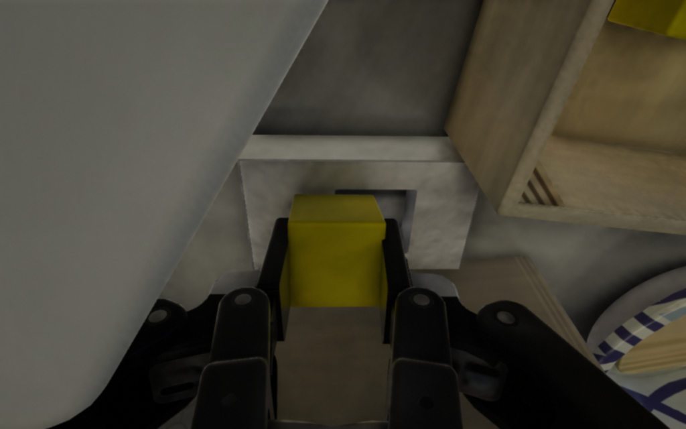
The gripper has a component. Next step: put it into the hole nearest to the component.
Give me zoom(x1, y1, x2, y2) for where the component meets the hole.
zoom(230, 100, 490, 360)
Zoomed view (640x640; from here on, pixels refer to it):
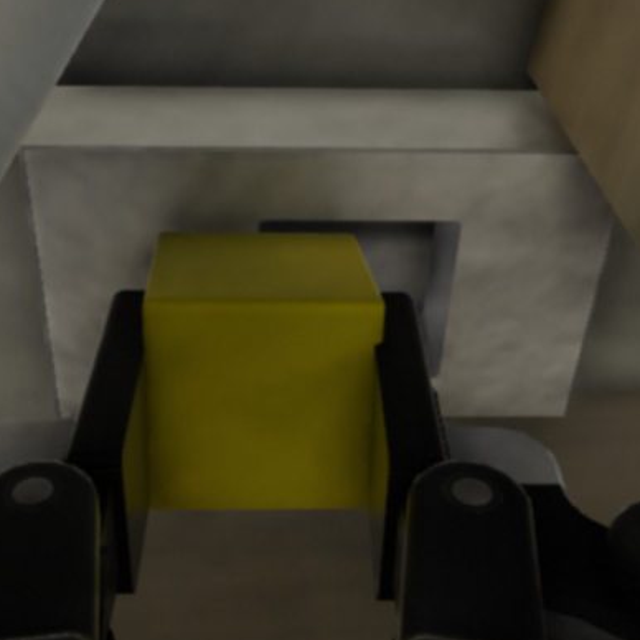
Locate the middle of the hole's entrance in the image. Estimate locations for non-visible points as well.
(353, 304)
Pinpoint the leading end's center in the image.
(255, 322)
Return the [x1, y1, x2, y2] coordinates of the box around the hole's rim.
[256, 220, 462, 378]
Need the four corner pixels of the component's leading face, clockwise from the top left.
(157, 229), (355, 231), (345, 408), (160, 408)
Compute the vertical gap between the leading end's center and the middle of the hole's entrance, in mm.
6.0
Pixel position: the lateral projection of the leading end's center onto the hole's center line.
(357, 325)
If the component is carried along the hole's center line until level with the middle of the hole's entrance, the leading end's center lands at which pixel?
(254, 300)
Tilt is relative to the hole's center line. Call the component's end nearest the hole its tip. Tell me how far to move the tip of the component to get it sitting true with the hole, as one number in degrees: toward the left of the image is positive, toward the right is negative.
-3°
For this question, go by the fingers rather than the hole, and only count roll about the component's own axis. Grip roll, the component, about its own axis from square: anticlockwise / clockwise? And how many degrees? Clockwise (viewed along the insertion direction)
1 degree clockwise
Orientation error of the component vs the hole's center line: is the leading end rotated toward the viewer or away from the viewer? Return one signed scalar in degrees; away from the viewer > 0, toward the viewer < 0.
+14
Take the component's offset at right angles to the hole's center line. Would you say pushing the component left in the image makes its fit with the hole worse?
Yes
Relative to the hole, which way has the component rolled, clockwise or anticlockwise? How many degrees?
1 degree clockwise
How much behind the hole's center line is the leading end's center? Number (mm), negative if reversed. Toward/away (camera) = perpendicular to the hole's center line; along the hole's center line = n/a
-2.4
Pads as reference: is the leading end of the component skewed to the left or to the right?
Left
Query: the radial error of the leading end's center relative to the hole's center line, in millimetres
16.2
